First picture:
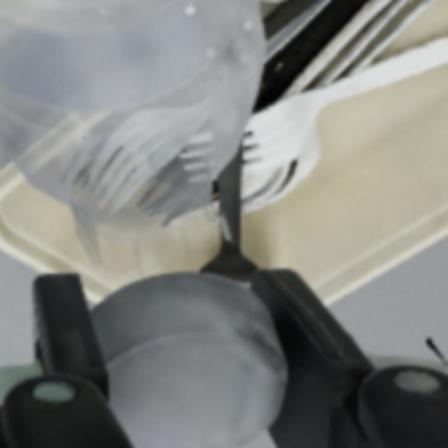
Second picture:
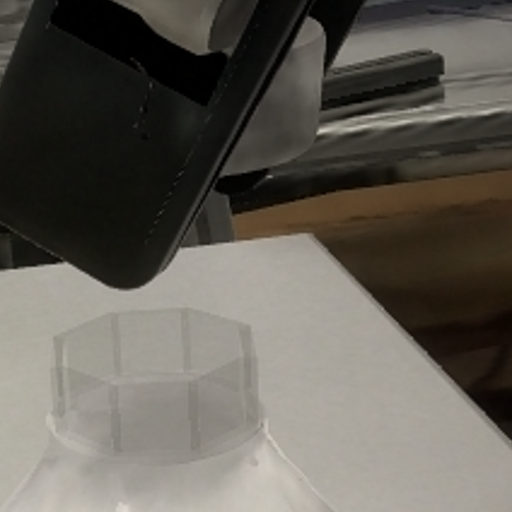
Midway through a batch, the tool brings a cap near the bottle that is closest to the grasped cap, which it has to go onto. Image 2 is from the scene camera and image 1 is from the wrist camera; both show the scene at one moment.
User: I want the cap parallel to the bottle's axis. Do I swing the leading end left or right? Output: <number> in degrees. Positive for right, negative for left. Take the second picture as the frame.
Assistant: 5

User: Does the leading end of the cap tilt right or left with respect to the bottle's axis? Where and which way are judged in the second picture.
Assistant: left

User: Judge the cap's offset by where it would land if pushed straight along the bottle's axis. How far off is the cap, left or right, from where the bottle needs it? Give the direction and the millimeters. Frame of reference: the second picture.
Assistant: 3.2 mm right

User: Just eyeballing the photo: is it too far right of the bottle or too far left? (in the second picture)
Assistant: It's too far right.

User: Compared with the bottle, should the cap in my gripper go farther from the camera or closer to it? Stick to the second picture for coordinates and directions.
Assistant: It should go farther from the camera.

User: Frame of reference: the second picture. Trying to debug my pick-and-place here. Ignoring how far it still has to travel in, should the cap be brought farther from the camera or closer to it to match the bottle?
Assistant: Farther

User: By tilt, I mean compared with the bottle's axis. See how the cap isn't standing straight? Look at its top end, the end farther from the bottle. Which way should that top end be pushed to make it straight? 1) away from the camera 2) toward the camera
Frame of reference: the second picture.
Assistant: 1

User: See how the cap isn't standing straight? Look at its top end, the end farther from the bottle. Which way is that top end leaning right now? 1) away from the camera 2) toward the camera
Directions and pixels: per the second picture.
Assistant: 2
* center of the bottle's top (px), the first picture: [148, 232]
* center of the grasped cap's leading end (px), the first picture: [172, 338]
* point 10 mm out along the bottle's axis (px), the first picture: [157, 278]
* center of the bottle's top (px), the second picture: [151, 346]
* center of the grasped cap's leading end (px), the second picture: [169, 139]
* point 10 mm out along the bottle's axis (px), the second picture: [146, 264]
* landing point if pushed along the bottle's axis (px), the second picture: [179, 347]
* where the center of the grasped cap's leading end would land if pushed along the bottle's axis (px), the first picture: [147, 219]
